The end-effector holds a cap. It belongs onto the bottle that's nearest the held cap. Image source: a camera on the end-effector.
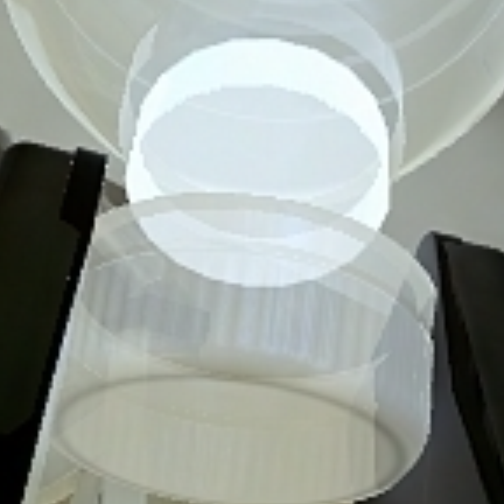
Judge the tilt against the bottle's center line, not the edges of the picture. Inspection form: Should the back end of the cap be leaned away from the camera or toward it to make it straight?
The back end should be leaned 15° toward the camera.
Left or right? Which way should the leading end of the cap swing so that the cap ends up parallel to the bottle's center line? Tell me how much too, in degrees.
1° left
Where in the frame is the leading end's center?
[246, 301]
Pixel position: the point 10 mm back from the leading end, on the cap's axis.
[231, 430]
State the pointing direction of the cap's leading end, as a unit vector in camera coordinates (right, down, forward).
[0.08, -0.83, 0.54]
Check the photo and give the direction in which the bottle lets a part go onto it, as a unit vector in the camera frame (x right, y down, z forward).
[0.04, -0.67, 0.74]
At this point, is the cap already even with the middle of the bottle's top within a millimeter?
no
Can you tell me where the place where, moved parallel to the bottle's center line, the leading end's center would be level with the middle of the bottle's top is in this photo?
[256, 192]
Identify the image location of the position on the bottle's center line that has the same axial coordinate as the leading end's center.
[247, 304]
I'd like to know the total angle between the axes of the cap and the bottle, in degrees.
15
